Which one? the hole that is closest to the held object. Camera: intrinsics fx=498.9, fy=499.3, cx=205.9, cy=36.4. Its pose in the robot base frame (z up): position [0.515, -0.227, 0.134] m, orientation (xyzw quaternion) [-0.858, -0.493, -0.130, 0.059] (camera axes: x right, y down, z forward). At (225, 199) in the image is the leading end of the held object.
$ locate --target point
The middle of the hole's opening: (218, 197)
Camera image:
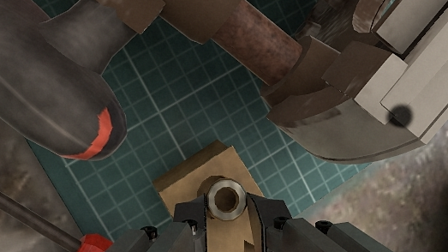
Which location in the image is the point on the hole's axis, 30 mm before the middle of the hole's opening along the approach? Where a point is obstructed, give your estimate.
(226, 199)
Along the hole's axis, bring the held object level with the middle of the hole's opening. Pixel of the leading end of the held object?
(224, 199)
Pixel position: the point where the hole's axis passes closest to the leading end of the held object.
(218, 197)
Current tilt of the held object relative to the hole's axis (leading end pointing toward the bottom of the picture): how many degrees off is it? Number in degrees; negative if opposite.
+1.5
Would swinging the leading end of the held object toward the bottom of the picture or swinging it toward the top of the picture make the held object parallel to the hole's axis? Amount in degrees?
1.5° up
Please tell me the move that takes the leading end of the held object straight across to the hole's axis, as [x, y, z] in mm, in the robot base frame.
[-2.3, -2.0, -0.9]
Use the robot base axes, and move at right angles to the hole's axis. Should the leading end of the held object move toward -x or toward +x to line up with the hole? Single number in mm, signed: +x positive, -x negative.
-2.3
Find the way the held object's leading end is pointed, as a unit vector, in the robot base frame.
[0.42, 0.05, -0.91]
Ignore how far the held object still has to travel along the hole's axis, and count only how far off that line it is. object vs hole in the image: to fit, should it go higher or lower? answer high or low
high
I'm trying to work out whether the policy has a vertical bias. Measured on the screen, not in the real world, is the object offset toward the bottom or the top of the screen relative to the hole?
Bottom
